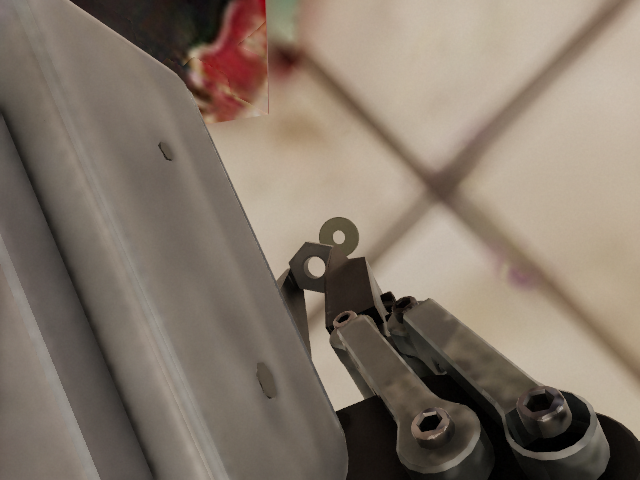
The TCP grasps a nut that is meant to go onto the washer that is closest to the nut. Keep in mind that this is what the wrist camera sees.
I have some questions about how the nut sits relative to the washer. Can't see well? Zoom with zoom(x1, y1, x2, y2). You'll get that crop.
zoom(260, 170, 400, 310)
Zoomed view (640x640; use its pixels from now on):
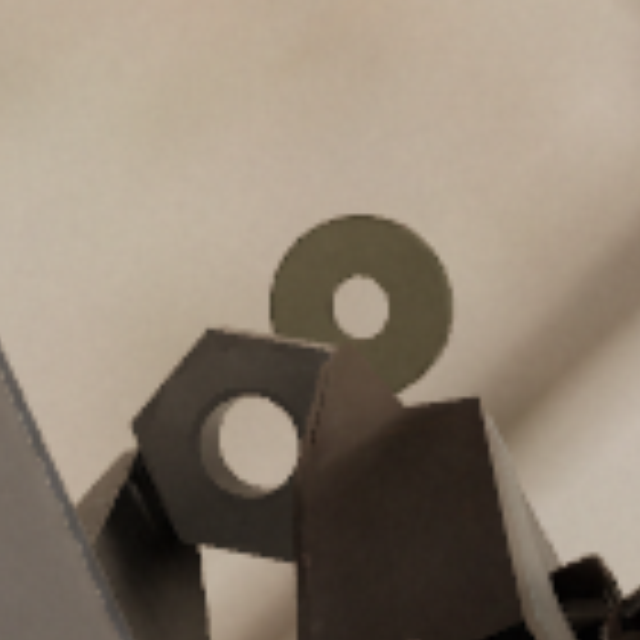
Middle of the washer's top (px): (357, 308)
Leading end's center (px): (268, 438)
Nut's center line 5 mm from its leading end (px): (255, 443)
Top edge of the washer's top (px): (357, 214)
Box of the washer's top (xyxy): [268, 215, 448, 401]
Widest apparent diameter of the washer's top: 188 px
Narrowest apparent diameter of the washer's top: 179 px
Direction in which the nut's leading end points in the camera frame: [0.17, -0.02, 0.98]
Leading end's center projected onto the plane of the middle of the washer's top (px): (381, 395)

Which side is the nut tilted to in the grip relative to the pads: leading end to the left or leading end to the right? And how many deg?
0°

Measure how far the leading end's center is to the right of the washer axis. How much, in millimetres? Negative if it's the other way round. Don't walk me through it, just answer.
2.2

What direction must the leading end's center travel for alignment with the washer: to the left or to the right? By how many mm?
2.2 mm left

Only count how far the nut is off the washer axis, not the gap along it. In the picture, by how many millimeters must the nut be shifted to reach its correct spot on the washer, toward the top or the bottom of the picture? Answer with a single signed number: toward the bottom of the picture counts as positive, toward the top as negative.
-7.4 mm
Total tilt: 7°
